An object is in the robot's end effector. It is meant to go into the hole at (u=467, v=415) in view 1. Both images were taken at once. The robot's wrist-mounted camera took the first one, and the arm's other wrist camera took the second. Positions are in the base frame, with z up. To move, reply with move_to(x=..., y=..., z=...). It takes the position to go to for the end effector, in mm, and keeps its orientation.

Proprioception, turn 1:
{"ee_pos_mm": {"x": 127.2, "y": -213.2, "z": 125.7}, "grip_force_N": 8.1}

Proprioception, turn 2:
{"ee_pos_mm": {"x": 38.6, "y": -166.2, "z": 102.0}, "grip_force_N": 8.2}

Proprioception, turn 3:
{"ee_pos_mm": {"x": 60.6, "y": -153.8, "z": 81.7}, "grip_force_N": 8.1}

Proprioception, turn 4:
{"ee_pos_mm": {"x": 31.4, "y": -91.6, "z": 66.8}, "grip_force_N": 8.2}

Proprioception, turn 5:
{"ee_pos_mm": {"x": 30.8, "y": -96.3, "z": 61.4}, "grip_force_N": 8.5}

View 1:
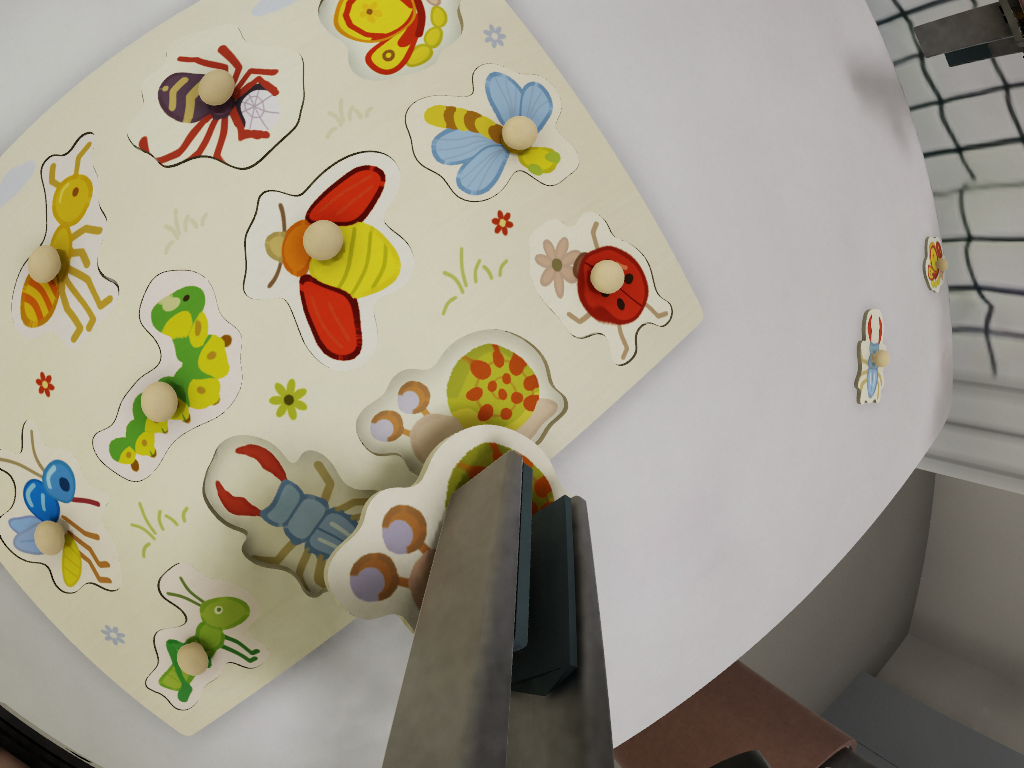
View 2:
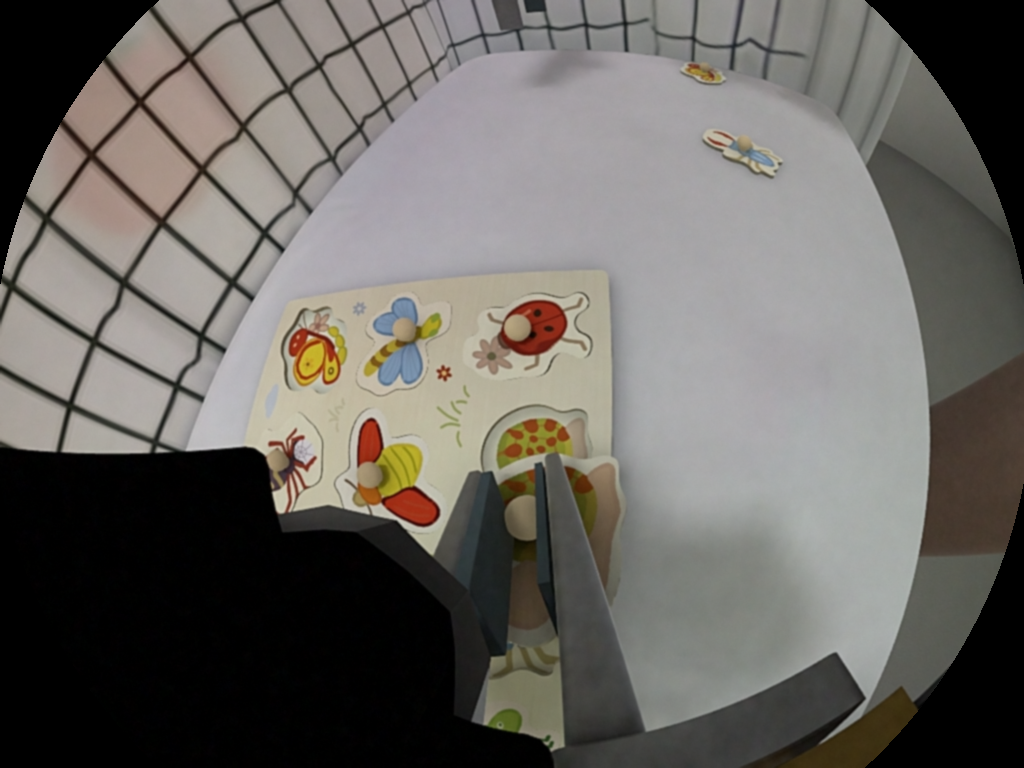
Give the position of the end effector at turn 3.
{"x": 60.6, "y": -153.8, "z": 81.7}
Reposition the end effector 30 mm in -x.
move_to(x=0.8, y=-96.3, z=61.4)
